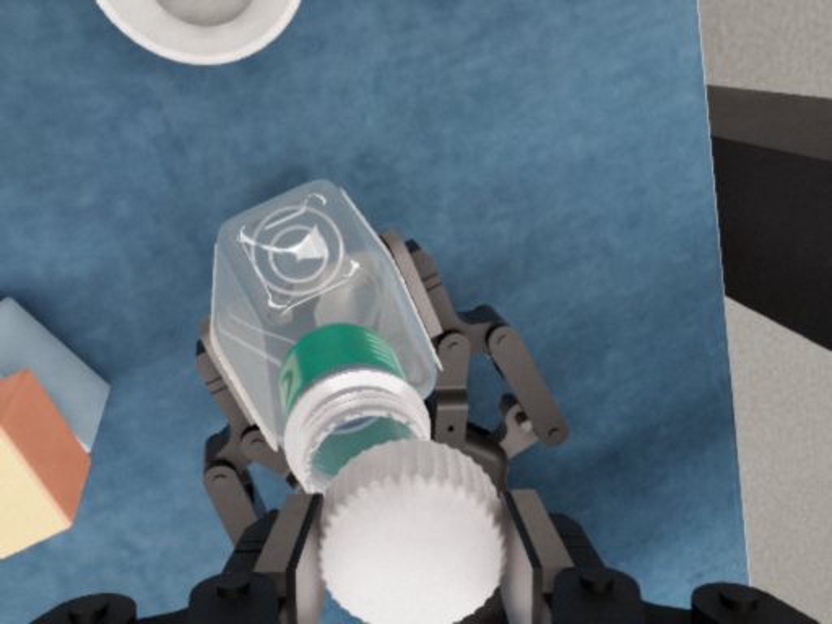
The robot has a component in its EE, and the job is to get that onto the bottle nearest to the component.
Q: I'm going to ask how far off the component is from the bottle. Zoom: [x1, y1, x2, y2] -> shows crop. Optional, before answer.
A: [230, 274, 580, 624]
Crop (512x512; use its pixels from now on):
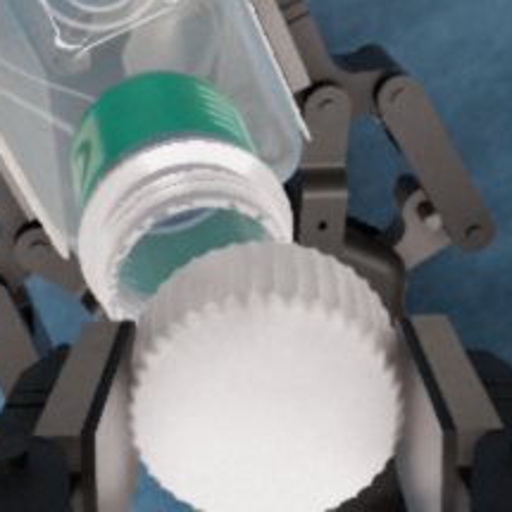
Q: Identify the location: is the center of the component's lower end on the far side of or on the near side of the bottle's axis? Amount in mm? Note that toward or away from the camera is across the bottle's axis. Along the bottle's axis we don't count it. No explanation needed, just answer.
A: near side, 2.2 mm
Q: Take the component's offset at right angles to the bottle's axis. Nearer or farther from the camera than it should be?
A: nearer
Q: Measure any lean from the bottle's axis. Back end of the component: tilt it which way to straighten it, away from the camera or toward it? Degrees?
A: Away from the camera, 4°
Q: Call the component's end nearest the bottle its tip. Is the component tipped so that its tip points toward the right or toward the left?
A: Its tip points toward the right.
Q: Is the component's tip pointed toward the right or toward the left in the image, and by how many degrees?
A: Toward the right, 12°
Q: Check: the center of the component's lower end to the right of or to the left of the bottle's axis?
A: right
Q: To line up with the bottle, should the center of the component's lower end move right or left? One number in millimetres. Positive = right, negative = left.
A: -5.0
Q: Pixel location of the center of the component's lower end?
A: (264, 353)
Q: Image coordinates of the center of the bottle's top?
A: (202, 283)
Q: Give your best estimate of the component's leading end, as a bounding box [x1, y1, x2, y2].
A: [133, 238, 396, 459]
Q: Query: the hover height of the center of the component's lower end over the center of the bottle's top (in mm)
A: 25.5 mm
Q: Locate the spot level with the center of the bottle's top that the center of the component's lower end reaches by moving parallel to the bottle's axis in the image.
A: (227, 260)
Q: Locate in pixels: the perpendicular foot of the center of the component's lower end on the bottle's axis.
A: (235, 379)
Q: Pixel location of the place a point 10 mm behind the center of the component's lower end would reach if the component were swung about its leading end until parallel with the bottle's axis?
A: (282, 398)
